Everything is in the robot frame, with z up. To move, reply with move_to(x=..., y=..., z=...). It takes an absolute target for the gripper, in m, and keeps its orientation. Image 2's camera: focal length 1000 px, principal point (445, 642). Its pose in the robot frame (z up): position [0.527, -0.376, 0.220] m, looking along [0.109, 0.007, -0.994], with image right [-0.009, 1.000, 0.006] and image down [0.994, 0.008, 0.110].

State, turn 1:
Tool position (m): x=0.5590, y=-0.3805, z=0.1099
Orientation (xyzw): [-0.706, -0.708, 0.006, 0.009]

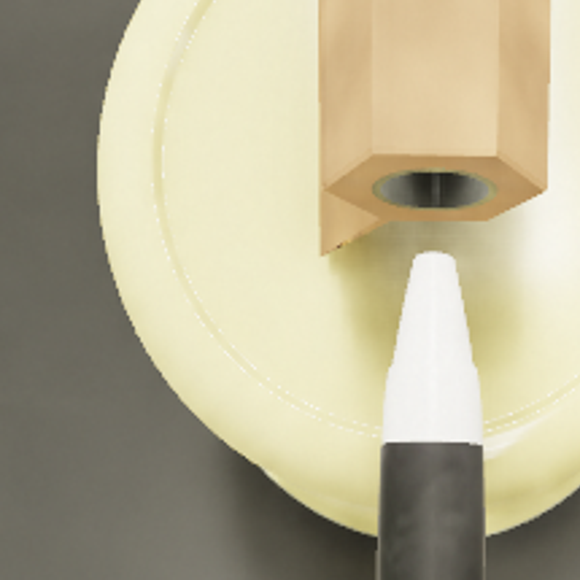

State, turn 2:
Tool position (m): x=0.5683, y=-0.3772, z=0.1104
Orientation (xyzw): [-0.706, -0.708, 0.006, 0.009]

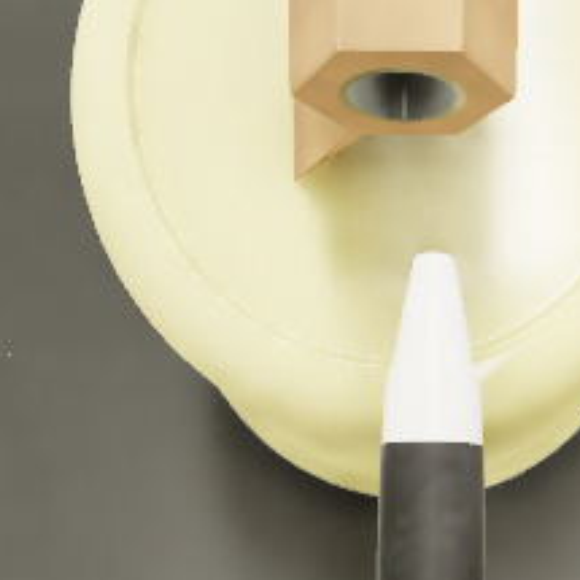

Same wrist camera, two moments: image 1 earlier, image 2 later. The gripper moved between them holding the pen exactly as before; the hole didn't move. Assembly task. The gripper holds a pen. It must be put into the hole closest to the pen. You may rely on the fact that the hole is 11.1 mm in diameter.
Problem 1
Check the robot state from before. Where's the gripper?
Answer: x=0.5683, y=-0.3772, z=0.1104
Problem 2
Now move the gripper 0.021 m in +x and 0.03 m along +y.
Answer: move_to(x=0.5893, y=-0.3472, z=0.1104)
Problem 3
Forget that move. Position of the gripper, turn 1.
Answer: x=0.5590, y=-0.3805, z=0.1099
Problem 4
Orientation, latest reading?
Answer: [-0.706, -0.708, 0.006, 0.009]
